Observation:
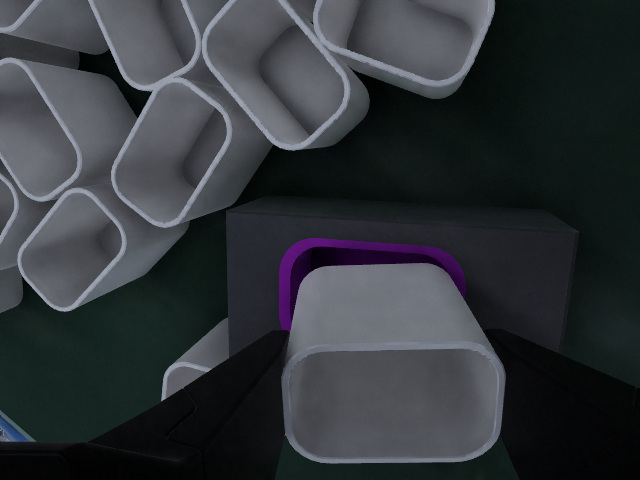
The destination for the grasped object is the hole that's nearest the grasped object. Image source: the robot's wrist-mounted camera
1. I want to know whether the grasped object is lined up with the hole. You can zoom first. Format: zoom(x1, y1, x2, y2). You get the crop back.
zoom(190, 170, 500, 480)
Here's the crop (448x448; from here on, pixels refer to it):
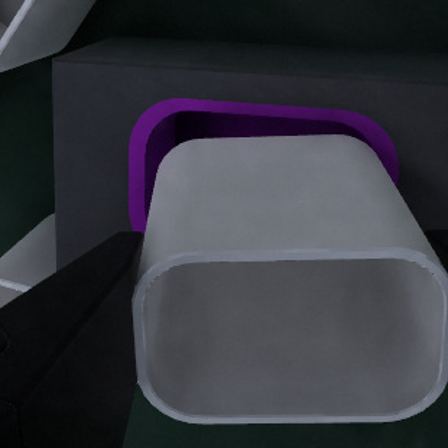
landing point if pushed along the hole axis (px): (271, 192)
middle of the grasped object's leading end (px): (268, 201)
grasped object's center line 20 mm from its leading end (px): (277, 256)
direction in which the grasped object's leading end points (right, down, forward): [0.04, -0.30, 0.95]
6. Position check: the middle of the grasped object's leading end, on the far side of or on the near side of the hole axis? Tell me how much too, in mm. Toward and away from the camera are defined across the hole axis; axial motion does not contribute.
near side, 0.9 mm
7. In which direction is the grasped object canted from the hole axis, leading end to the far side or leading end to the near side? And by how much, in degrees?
near side, 2°
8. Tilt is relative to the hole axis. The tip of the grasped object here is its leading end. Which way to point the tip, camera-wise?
Away from the camera.
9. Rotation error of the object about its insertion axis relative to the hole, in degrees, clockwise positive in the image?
-3
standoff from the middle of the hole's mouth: 5.2 mm
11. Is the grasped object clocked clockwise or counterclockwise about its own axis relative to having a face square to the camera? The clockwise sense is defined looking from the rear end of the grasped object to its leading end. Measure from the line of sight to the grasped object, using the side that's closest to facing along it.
clockwise
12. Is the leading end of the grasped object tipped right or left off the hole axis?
left
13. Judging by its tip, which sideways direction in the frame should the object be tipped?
Right
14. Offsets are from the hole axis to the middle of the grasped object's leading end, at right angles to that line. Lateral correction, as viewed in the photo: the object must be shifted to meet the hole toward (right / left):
Left
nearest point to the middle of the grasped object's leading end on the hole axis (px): (253, 200)
